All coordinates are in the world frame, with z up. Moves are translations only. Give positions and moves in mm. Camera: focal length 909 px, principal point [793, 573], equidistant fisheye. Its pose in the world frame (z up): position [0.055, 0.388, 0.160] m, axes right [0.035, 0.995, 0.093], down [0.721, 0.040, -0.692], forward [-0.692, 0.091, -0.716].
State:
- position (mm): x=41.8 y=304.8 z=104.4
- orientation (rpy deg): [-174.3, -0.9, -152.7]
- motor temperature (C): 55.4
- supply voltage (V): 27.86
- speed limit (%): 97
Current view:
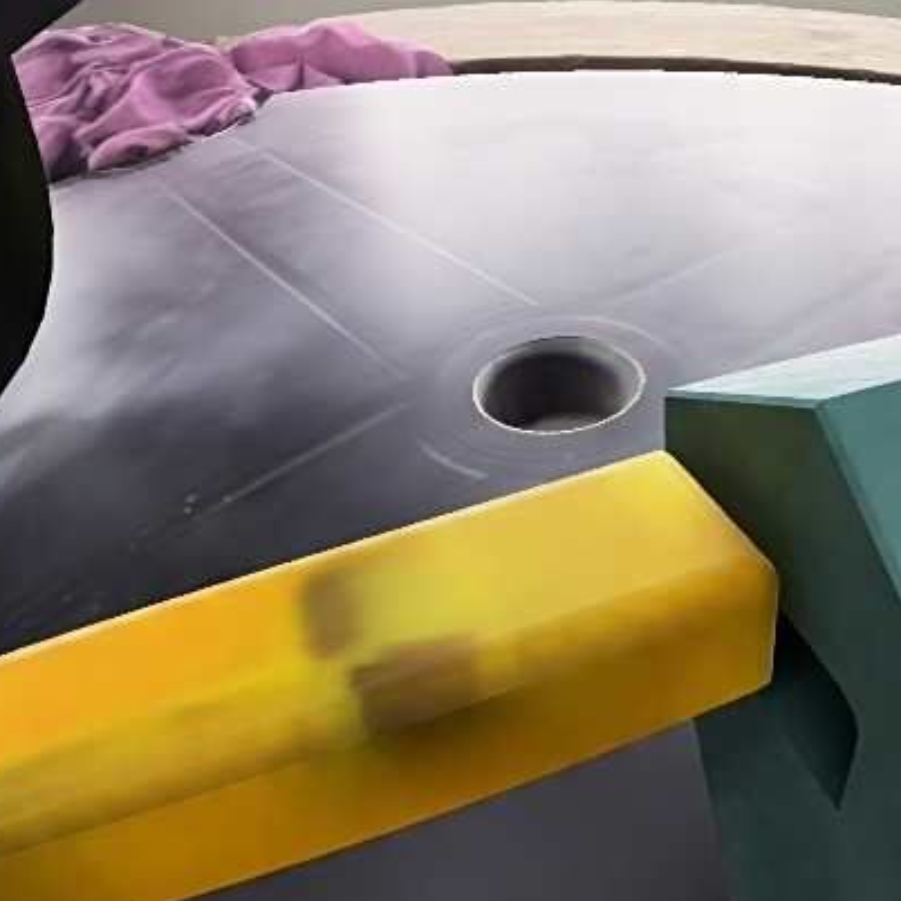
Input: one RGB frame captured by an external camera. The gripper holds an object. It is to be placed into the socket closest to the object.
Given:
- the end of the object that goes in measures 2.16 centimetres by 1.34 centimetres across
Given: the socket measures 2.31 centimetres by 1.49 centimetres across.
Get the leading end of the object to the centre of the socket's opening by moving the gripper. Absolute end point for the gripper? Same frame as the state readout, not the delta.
x=48.0 y=310.1 z=96.1
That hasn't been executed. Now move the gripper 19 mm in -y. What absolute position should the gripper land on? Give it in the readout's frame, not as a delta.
x=41.8 y=285.8 z=104.4
